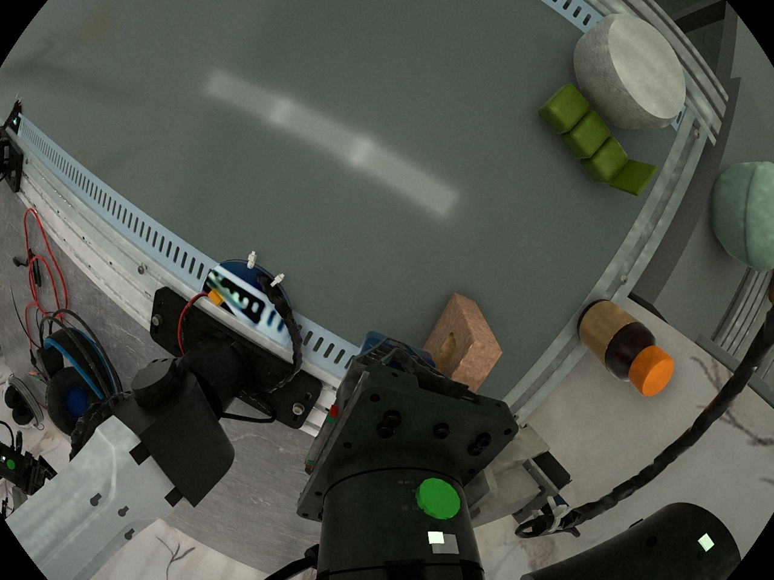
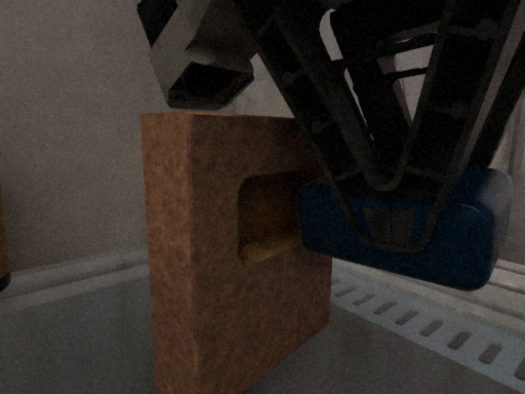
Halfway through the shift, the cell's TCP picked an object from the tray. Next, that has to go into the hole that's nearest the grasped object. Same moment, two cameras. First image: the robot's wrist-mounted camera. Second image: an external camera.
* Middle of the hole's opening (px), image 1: [440, 361]
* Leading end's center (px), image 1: [424, 380]
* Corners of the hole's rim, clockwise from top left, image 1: [451, 329], [457, 347], [428, 393], [426, 372]
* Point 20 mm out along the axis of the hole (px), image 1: [413, 350]
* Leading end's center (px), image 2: [323, 202]
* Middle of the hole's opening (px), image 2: [283, 212]
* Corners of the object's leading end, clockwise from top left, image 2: [291, 189], [345, 163], [348, 213], [296, 248]
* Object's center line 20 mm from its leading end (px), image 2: [381, 210]
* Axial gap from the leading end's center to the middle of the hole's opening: 2.7 mm
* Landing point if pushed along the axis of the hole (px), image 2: [316, 201]
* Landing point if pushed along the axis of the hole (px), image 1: [428, 381]

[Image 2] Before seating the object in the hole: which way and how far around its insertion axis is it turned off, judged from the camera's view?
counterclockwise 9°

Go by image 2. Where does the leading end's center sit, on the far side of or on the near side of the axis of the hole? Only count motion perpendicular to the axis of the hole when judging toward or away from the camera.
Far side

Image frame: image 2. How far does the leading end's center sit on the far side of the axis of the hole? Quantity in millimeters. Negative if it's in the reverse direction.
+17.3

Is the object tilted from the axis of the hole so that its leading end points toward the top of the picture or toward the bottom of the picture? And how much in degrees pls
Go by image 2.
1° down

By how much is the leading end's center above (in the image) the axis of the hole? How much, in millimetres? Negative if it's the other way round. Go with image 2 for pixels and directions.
+5.4

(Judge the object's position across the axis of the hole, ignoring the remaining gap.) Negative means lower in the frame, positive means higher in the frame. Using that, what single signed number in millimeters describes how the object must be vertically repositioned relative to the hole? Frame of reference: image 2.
-5.4 mm

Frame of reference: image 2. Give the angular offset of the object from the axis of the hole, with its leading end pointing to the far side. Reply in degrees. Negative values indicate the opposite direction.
+1

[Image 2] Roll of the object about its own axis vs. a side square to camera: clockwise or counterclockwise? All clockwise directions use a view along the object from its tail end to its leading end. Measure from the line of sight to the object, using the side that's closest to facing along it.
Counterclockwise

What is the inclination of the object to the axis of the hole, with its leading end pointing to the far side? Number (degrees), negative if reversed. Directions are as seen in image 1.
+1

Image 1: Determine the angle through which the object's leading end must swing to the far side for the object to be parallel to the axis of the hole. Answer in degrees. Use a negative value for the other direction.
-1
